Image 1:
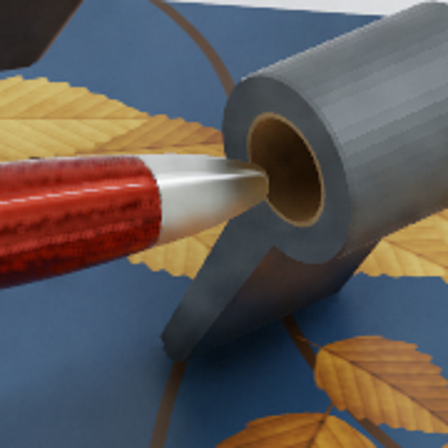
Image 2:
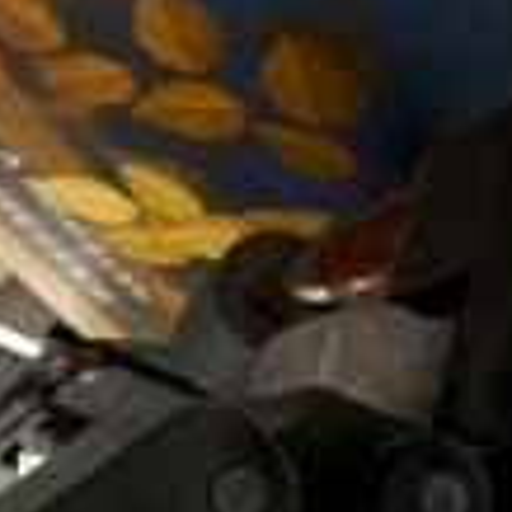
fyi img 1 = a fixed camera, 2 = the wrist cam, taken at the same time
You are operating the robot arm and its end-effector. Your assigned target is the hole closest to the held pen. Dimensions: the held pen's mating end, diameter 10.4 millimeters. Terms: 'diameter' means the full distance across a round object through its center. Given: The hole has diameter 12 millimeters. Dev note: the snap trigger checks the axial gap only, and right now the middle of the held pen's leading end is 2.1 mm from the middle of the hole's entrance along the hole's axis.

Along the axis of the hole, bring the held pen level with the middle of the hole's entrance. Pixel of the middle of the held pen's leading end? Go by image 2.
[292, 288]
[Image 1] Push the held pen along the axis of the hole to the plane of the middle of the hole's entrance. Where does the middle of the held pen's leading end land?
[276, 175]
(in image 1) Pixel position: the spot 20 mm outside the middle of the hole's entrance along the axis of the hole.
[138, 234]
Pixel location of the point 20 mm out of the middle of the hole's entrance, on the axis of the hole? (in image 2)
[327, 244]
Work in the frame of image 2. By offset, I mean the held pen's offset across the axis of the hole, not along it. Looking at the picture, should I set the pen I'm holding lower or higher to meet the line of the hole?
lower
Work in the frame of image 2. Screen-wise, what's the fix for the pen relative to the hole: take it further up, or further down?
Take it further down on the screen.
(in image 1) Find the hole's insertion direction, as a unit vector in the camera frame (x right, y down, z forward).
[0.79, -0.35, 0.50]
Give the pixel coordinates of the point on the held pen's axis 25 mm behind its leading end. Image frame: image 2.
[377, 254]
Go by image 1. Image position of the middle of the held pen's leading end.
[261, 182]
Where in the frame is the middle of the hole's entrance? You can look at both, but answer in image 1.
[285, 170]
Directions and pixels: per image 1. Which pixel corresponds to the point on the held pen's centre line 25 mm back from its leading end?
[57, 216]
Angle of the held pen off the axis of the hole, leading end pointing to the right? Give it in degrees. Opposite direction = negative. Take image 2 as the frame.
-6.8
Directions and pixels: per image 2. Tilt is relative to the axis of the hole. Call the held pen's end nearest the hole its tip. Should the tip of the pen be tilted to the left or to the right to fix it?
The tip should be tilted to the right.
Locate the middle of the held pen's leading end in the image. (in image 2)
[297, 283]
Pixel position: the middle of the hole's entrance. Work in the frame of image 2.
[281, 293]
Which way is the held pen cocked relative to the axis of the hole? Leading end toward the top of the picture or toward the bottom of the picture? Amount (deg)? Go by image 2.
Up, 10.0°
